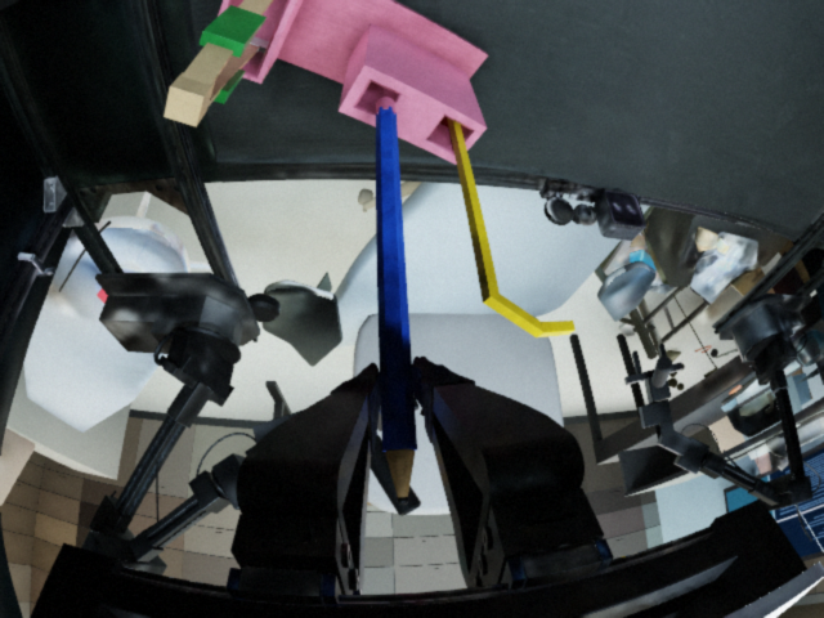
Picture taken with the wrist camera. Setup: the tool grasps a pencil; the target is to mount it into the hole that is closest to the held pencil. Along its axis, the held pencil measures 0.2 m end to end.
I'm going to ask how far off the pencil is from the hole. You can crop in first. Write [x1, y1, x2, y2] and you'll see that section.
[310, 30, 440, 160]
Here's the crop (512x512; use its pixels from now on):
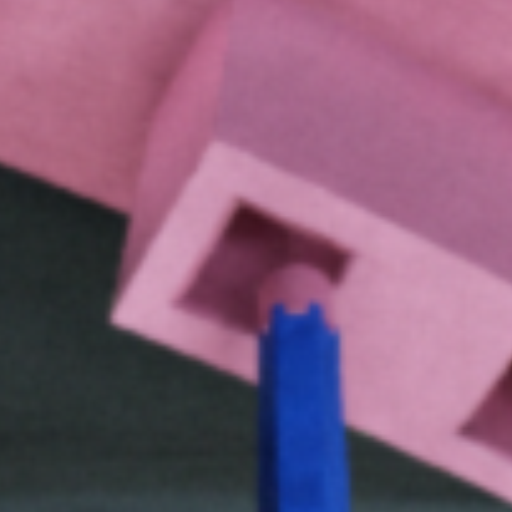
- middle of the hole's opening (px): (262, 278)
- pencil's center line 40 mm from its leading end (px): (302, 464)
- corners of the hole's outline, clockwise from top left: (234, 198), (356, 255), (290, 355), (171, 303)
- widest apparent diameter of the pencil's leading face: 73 px
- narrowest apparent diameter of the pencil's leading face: 58 px
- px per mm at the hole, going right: 6.9
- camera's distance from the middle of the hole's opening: 24.5 cm
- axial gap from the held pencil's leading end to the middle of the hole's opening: 4.6 mm
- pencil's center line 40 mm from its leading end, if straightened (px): (294, 436)
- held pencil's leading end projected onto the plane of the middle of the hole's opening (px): (297, 276)
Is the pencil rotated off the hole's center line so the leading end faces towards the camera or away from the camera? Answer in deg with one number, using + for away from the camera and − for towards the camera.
-6
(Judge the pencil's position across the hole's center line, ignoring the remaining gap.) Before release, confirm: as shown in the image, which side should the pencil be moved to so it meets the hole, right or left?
Left
